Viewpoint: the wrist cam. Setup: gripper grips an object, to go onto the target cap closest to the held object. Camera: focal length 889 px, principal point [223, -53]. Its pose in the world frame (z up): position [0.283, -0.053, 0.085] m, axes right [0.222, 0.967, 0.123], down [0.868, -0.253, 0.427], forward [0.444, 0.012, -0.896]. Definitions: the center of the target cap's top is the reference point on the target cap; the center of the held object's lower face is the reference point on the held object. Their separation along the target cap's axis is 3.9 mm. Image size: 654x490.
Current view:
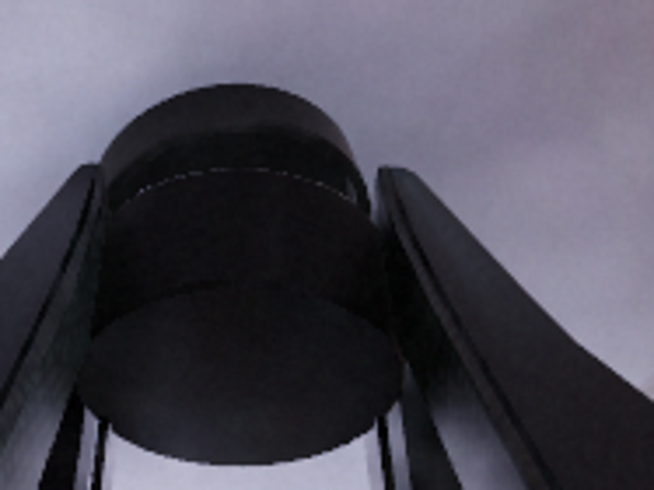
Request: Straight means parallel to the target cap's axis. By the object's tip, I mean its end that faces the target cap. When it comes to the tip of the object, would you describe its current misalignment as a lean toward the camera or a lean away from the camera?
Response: Toward
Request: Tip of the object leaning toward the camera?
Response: Yes
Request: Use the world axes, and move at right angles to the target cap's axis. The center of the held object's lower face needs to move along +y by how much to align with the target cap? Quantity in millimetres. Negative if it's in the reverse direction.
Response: 0
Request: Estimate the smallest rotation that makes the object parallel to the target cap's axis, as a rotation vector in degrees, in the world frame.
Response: [-9, -7, 0]
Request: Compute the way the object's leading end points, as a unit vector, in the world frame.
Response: [-0.12, 0.16, -0.98]
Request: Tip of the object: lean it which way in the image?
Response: Left
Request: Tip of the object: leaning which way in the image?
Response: Right
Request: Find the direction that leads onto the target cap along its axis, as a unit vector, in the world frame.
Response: [0.00, 0.00, -1.00]
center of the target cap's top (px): [233, 239]
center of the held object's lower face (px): [238, 267]
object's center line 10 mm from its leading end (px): [239, 356]
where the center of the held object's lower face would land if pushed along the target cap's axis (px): [233, 241]
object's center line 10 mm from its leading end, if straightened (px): [253, 345]
